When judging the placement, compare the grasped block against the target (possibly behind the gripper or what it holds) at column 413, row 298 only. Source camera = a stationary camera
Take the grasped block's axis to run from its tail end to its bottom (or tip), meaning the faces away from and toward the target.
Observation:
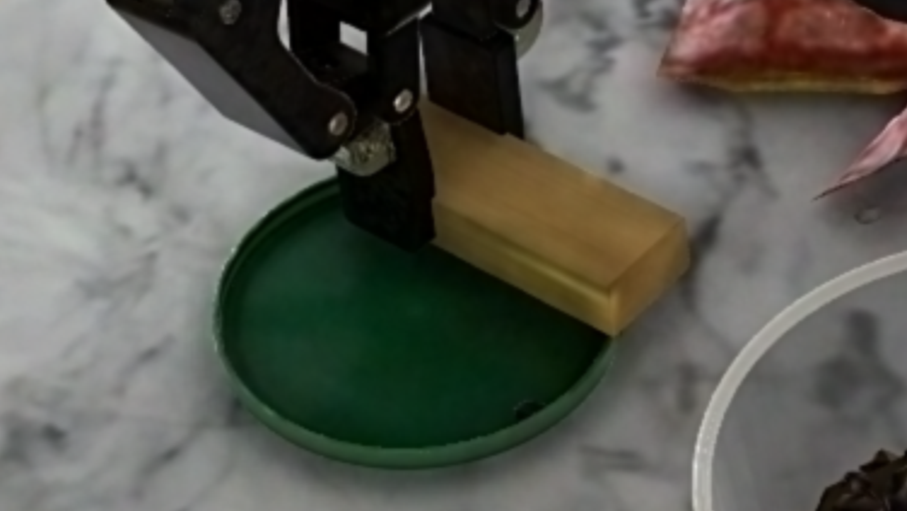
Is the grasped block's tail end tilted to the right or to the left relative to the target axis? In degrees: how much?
Left, 2 degrees
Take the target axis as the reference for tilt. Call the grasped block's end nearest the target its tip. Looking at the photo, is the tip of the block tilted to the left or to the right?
To the right.
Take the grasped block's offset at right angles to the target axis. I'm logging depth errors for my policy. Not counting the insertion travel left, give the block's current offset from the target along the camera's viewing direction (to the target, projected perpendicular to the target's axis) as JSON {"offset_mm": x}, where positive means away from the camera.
{"offset_mm": 14}
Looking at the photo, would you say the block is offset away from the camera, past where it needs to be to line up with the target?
Yes
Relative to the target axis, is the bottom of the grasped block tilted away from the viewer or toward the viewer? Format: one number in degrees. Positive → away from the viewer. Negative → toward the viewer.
-1
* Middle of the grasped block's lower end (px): [510, 231]
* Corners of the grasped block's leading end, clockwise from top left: [341, 198], [416, 134], [691, 267], [613, 339]
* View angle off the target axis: 44 degrees
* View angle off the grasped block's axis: 47 degrees
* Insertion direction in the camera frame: [0.19, 0.68, 0.71]
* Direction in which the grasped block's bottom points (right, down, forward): [0.22, 0.70, 0.68]
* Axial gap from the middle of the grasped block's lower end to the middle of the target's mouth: 3 mm
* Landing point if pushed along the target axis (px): [511, 240]
